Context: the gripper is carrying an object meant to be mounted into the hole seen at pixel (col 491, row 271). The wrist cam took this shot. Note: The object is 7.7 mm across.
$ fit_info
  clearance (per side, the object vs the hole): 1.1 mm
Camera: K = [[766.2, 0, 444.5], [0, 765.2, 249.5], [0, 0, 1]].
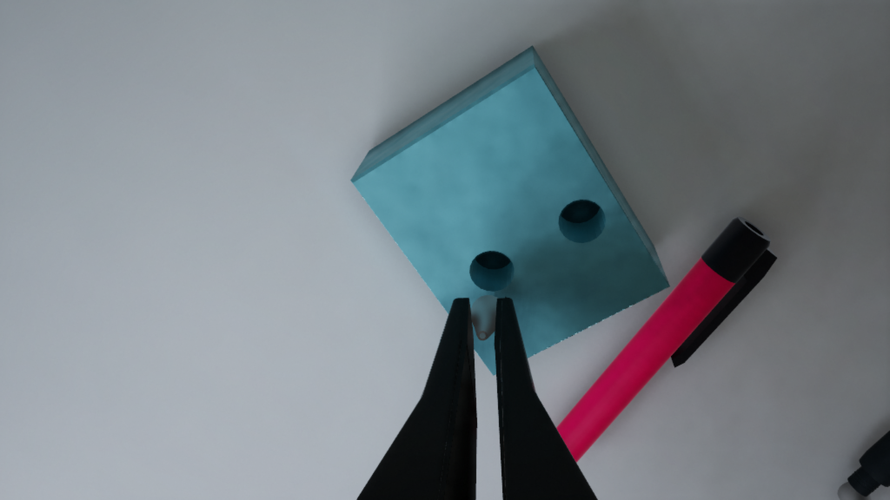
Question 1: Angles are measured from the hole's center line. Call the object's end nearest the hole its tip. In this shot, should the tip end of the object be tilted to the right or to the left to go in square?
It should be tilted to the left.
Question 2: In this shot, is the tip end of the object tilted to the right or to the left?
It's tilted to the right.
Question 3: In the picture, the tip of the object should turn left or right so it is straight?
left
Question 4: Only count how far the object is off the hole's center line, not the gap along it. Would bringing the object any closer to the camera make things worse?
No
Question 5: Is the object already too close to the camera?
No
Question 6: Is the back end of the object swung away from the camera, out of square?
No
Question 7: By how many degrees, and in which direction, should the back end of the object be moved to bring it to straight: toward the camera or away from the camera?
15°, away from the camera
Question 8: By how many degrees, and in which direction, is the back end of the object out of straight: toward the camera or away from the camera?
15°, toward the camera
